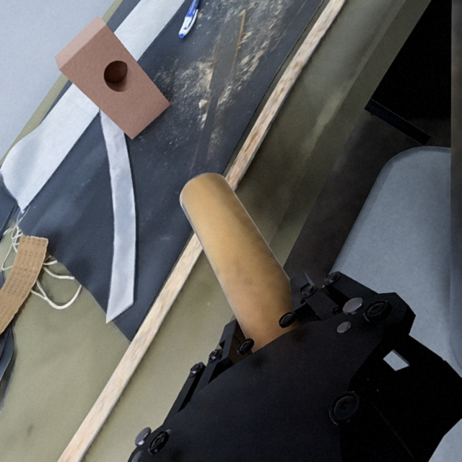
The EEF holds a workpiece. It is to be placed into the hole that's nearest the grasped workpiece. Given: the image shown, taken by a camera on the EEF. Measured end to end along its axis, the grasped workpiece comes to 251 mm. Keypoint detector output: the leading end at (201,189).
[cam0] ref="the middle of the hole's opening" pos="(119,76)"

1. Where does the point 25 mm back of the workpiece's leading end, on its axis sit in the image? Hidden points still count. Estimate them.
(217,217)

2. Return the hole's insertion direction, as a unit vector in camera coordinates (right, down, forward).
[-0.45, -0.61, 0.65]

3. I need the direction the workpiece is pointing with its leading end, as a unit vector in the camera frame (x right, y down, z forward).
[-0.41, -0.72, 0.55]

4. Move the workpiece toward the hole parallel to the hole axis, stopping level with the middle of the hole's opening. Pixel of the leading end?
(118,76)

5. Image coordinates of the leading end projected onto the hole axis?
(202,188)

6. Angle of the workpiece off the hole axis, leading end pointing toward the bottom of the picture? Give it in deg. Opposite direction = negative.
-8

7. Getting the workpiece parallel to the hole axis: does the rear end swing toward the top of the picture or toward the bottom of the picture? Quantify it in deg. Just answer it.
8° up

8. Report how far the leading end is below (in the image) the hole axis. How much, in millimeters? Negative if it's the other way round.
0.2
